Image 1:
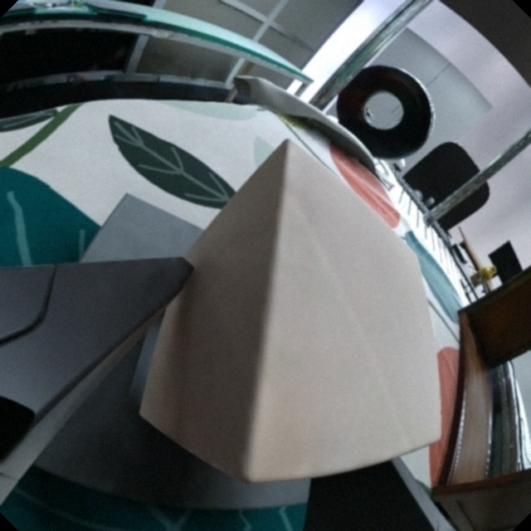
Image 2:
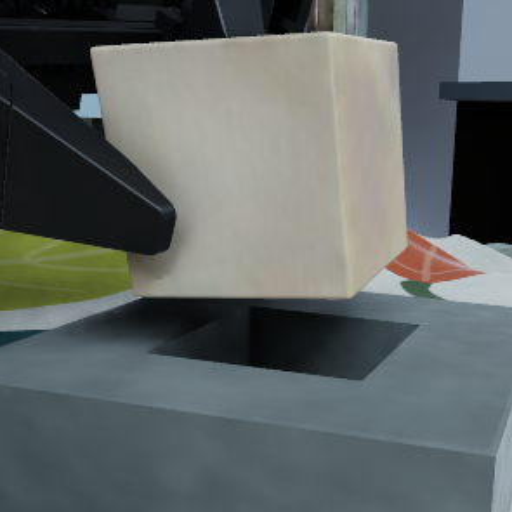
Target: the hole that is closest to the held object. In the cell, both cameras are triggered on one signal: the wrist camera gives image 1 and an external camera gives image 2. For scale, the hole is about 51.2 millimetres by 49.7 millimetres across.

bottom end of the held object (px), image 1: (235, 354)
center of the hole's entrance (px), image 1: (212, 355)
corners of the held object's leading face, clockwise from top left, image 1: (183, 255), (298, 307), (287, 438), (137, 417)
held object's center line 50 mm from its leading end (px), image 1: (386, 309)
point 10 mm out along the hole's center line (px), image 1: (223, 349)
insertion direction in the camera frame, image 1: [-0.53, 0.50, 0.68]
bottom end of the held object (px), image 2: (283, 270)
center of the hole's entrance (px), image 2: (296, 337)
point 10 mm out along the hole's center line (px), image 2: (297, 298)
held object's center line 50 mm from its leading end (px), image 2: (258, 47)
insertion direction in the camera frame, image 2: [-0.06, 0.96, 0.27]
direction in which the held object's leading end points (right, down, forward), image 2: [0.05, 0.95, 0.32]
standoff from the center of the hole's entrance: 16.7 mm
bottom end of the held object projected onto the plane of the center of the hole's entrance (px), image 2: (283, 338)
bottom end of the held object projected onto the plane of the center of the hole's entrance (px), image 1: (215, 363)

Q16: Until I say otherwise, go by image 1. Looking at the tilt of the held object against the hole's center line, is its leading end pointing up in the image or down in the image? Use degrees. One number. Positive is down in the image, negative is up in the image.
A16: -7

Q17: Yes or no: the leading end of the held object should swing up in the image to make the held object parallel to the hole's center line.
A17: no

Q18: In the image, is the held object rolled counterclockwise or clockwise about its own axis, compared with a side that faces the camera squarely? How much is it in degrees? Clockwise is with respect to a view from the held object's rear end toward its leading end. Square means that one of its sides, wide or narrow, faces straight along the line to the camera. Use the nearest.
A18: clockwise, 26°

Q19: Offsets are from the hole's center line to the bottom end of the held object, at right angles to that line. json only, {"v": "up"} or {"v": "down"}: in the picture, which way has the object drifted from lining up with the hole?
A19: {"v": "down"}
